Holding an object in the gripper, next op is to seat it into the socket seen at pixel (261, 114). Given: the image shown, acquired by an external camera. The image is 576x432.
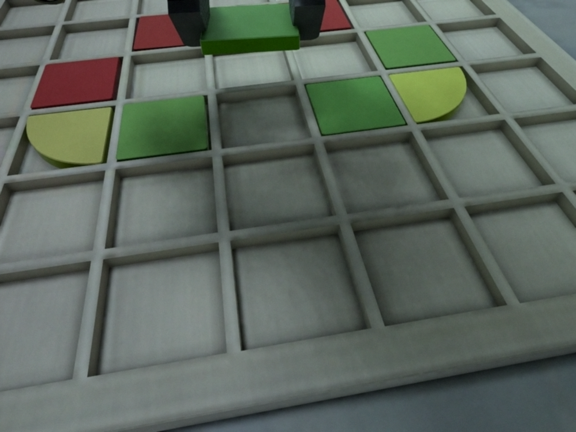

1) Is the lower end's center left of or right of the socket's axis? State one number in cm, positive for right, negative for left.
-0.09
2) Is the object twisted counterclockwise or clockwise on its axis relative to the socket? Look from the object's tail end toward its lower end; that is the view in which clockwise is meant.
Clockwise
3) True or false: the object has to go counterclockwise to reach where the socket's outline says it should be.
True.
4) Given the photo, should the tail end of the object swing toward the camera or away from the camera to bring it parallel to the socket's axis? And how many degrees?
Toward, 7.4°
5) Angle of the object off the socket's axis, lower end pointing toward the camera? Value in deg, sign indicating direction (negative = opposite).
7.4
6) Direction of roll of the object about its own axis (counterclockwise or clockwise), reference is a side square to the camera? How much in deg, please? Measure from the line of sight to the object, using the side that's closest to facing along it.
Clockwise, 1.7°
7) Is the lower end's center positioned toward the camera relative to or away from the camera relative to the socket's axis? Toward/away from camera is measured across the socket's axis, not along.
Away
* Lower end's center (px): [251, 34]
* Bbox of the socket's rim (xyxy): [215, 84, 312, 149]
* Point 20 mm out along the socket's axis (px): [256, 54]
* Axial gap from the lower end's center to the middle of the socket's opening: 2.02 cm
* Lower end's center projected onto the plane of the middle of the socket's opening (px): [256, 94]
